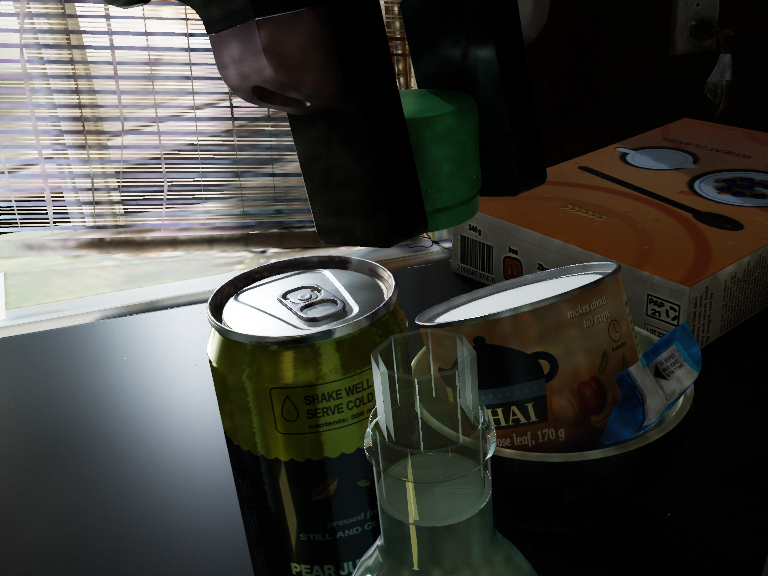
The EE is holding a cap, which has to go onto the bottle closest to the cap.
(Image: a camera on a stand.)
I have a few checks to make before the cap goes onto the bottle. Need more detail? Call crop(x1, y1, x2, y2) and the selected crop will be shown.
crop(180, 0, 560, 380)
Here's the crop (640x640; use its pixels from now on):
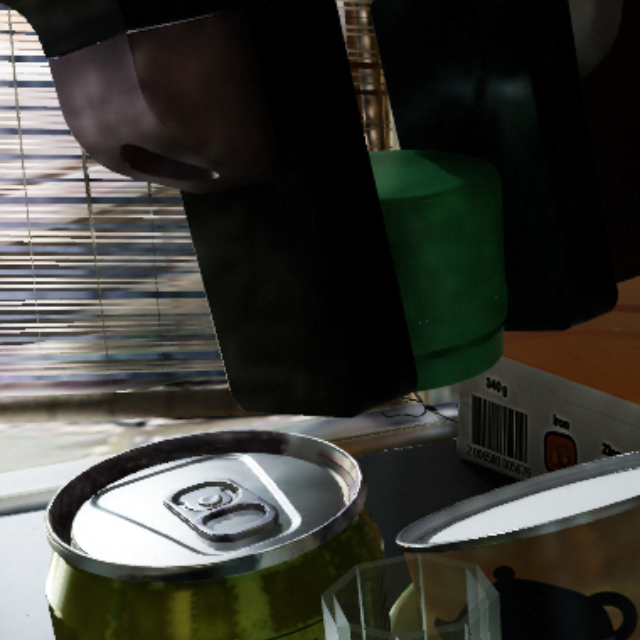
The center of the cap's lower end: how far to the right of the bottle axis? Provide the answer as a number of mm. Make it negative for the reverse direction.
0
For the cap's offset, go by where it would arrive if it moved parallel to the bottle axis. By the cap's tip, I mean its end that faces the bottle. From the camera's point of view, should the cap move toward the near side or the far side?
Toward the near side.
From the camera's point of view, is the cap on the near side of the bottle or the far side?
The far side.
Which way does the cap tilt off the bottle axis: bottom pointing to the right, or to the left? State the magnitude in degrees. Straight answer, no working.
1° left
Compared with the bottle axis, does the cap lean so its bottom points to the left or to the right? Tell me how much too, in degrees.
1° left
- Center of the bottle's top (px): (409, 594)
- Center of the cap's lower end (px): (391, 353)
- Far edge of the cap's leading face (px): (388, 317)
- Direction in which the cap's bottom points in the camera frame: [0.08, 0.90, 0.43]
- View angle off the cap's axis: 70°
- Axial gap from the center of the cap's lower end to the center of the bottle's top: 27 mm
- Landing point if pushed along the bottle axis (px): (409, 569)
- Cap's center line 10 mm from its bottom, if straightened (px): (384, 264)
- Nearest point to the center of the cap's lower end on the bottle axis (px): (390, 372)
